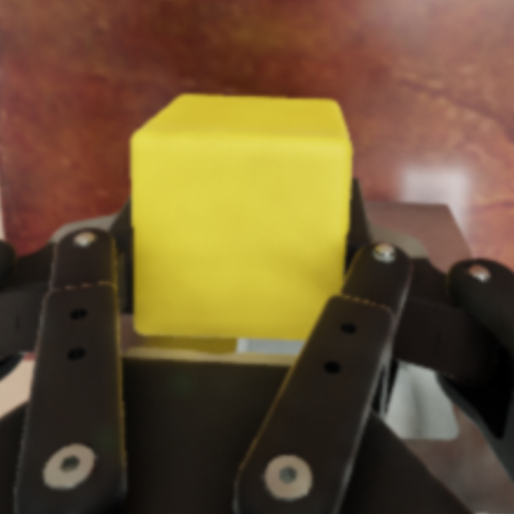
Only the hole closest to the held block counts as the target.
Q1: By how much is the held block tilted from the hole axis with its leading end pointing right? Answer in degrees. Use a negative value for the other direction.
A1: 0

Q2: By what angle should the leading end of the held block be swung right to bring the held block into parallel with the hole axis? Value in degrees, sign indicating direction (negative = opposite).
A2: 0

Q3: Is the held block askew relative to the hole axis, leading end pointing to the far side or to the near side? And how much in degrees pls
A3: Near side, 8 degrees

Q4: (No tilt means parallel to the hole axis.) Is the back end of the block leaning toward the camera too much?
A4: No

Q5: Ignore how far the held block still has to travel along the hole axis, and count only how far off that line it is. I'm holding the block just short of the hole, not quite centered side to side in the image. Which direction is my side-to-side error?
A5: Leftward.

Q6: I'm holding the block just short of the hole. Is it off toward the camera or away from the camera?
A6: It's off away from the camera.

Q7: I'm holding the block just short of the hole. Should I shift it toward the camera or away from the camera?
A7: I should shift it toward the camera.

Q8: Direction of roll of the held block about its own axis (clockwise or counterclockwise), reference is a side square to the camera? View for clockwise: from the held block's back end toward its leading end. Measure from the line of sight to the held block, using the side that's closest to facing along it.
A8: Clockwise
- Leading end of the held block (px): [247, 287]
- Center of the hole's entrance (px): [336, 346]
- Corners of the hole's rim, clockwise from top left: [247, 280], [416, 287], [461, 440], [223, 430]
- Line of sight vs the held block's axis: 61 degrees
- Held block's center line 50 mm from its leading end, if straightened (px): [249, 121]
